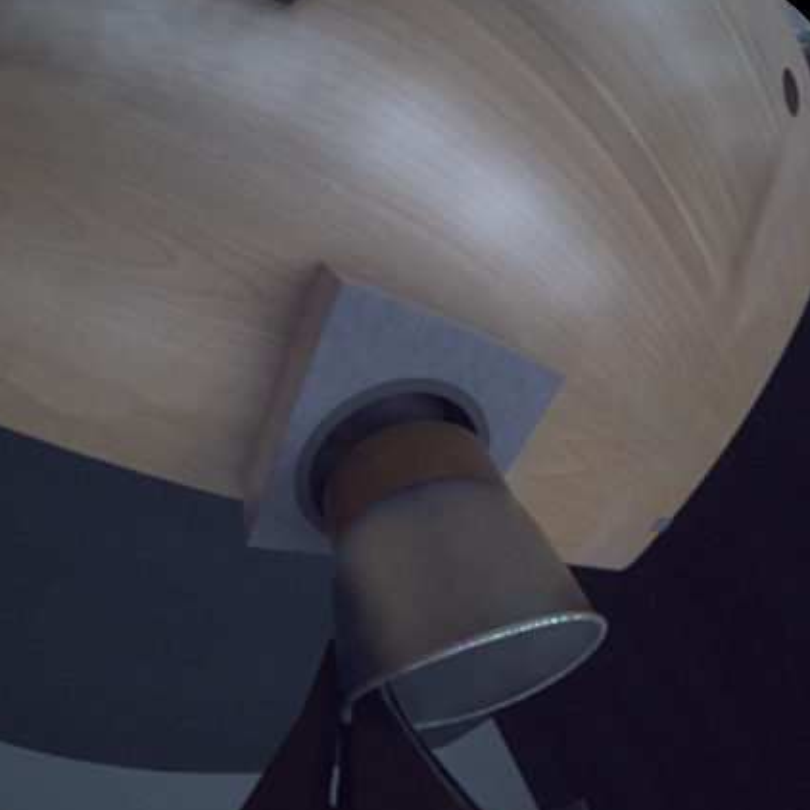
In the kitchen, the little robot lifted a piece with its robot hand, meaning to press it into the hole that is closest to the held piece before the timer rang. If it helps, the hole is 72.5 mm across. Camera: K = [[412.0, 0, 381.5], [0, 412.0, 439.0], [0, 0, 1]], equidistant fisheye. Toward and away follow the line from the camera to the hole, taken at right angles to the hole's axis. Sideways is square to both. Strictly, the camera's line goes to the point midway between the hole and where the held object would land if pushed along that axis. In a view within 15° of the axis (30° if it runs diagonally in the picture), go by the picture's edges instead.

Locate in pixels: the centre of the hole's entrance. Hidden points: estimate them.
(398, 473)
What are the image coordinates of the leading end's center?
(410, 491)
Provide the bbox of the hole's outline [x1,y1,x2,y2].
[308, 391, 478, 536]
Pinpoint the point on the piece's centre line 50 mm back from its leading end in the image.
(448, 598)
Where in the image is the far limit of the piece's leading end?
(435, 536)
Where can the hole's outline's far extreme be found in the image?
(426, 522)
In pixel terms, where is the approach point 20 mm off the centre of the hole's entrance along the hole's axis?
(417, 506)
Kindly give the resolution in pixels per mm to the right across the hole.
2.5
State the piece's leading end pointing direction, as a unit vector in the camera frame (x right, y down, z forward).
[-0.19, -0.60, 0.78]
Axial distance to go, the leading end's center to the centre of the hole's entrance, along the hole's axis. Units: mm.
6.6 mm
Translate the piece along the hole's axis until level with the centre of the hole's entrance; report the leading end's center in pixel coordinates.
(404, 481)
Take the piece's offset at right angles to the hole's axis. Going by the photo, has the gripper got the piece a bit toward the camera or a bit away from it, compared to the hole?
A bit away from the camera, 5.9 mm.
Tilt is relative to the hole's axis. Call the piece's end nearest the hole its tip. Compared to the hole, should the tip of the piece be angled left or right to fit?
Left.
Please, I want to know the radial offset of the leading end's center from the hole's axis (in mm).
5.9 mm
